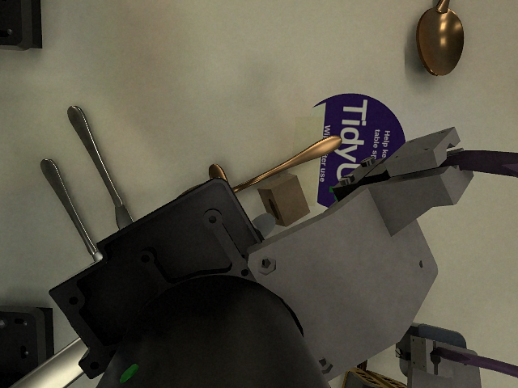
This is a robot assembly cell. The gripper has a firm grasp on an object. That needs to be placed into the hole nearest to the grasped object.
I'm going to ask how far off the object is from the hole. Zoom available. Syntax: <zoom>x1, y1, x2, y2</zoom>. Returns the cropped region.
<zoom>230, 150, 330, 250</zoom>
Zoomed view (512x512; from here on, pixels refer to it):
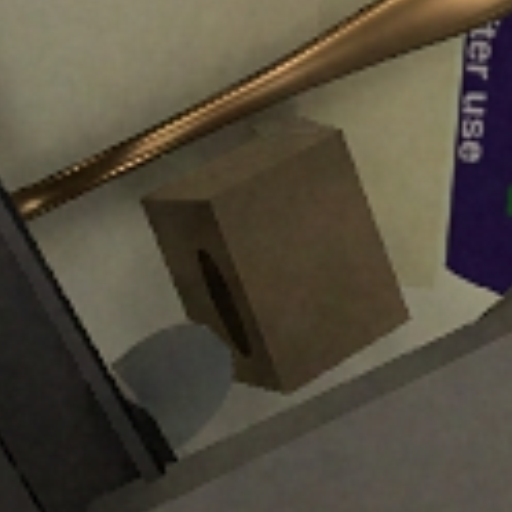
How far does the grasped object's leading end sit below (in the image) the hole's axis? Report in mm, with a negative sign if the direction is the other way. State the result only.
6
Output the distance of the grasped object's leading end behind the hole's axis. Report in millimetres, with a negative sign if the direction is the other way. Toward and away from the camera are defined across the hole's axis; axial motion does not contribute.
-12
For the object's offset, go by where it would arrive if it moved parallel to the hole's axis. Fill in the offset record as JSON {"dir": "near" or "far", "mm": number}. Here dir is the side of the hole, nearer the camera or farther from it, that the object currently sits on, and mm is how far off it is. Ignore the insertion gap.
{"dir": "near", "mm": 12}
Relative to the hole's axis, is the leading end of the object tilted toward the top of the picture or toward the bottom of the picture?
Up
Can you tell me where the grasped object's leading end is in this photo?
(222,347)
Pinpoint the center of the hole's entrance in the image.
(224,303)
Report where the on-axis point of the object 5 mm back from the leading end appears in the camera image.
(198,365)
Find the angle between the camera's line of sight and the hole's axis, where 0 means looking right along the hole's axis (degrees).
65°
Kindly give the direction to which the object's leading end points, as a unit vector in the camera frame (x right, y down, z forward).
[0.75, -0.49, 0.45]
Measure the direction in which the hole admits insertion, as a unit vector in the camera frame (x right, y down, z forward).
[0.82, -0.42, 0.40]
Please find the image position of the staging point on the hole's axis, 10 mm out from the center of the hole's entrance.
(175,331)
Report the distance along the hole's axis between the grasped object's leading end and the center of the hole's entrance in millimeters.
9 mm
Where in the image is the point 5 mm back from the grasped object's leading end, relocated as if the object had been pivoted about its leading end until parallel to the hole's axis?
(196,362)
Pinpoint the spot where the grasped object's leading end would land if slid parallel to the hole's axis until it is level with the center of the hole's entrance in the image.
(270,319)
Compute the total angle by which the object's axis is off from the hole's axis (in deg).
6°
